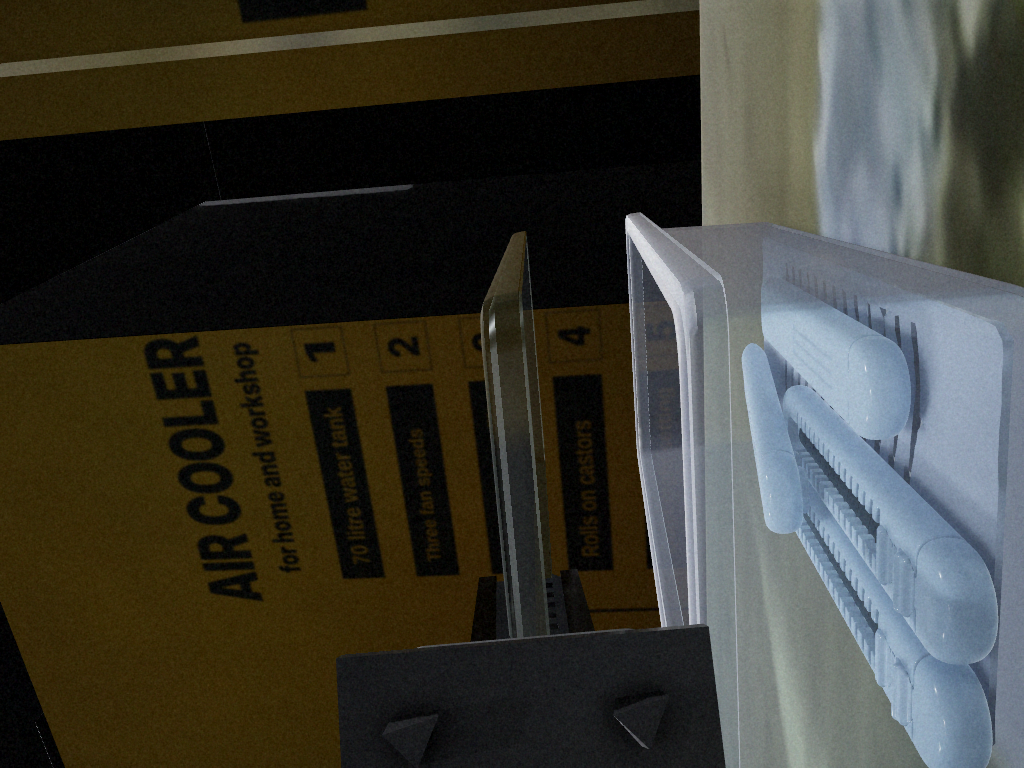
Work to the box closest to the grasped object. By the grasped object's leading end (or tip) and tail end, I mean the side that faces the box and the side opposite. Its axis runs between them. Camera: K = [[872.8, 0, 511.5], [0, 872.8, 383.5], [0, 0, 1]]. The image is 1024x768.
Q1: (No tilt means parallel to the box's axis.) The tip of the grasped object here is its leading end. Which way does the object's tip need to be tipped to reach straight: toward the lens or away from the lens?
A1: Toward the lens, by 4°.

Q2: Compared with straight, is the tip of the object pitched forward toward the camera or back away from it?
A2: The tip is pitched back away from the camera.

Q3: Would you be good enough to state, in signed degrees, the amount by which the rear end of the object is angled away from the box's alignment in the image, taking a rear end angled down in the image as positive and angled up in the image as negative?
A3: +2°

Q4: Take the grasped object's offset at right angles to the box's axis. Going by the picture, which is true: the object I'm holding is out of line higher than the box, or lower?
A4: higher

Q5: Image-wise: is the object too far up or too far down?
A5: Too far up

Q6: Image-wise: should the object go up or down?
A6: Down
